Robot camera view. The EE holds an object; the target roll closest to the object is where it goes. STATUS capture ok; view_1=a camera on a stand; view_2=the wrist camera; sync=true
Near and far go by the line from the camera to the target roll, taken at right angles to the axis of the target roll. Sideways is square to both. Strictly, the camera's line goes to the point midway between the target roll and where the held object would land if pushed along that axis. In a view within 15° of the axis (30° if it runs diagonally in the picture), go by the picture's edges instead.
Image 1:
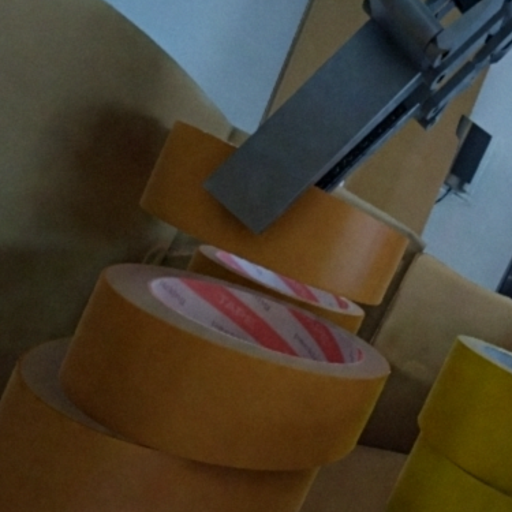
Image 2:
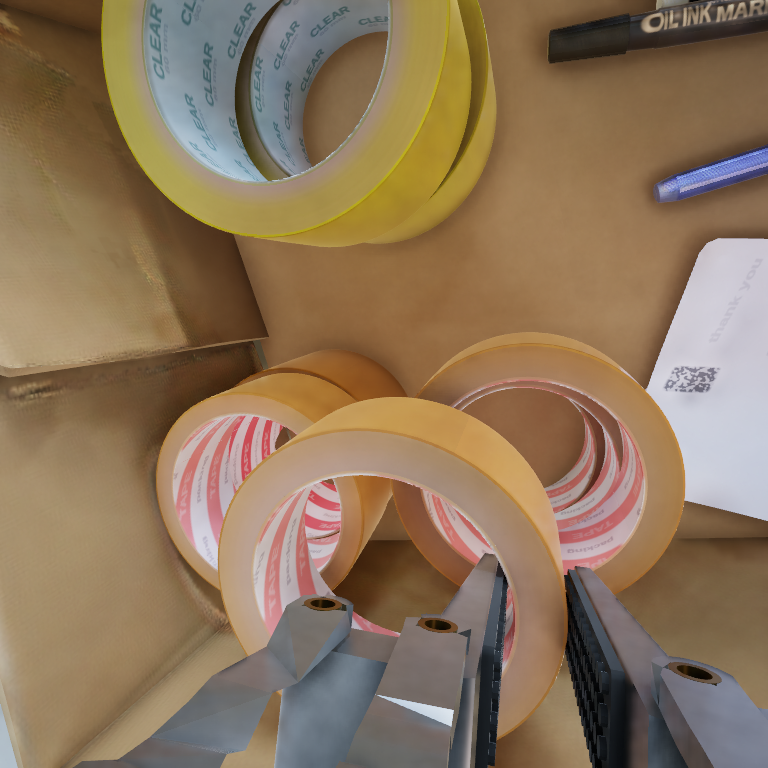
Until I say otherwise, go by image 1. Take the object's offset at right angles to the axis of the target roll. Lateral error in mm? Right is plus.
-8 mm
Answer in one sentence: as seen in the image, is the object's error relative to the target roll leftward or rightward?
Its error is leftward.
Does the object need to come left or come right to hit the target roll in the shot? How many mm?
Right, 8 mm
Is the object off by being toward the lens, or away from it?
Away from the lens, 42 mm.
